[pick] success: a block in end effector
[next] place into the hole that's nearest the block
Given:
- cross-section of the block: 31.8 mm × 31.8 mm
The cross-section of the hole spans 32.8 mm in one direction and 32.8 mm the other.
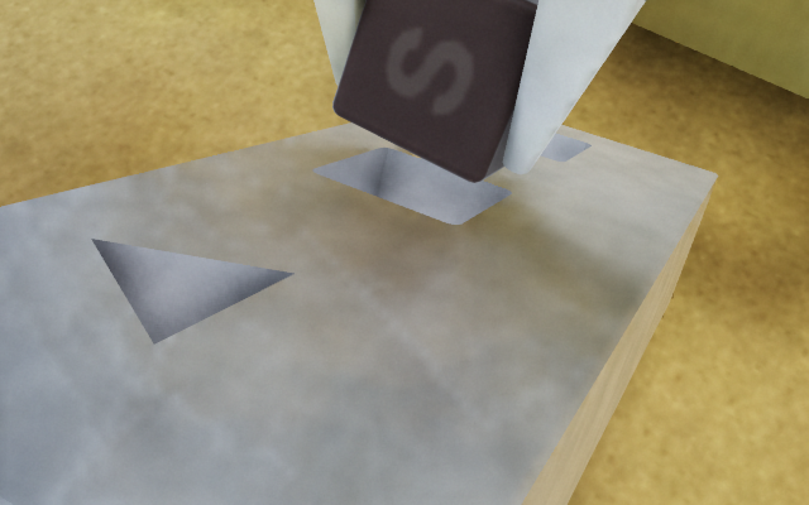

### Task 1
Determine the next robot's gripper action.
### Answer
Tilt the block's rear end 8° left and 3° farther from the camera, pivoting on its leading end. Turn it 3° clockwise, as seen from its rear end. Move the block 1.0 mm left and 5.5 mm farther from the camera. Then push it straight in.
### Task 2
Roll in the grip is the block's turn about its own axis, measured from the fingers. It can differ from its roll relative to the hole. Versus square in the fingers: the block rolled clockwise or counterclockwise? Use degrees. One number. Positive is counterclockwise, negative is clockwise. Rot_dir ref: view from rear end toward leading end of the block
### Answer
0
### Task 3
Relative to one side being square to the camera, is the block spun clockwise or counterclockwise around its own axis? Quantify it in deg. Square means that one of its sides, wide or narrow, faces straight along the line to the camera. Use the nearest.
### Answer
17° clockwise
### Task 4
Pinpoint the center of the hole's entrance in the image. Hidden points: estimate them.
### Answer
(416, 181)
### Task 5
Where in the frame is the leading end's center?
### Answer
(432, 136)
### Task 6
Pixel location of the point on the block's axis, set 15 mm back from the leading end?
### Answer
(460, 64)
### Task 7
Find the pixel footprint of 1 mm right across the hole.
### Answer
4.8
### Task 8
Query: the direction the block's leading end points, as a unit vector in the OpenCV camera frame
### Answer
[-0.33, 0.84, 0.42]
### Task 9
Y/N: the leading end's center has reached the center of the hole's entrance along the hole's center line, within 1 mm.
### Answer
No
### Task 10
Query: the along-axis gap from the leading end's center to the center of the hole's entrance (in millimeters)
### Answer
11.4
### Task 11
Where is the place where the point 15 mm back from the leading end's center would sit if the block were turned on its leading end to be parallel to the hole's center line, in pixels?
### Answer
(450, 60)
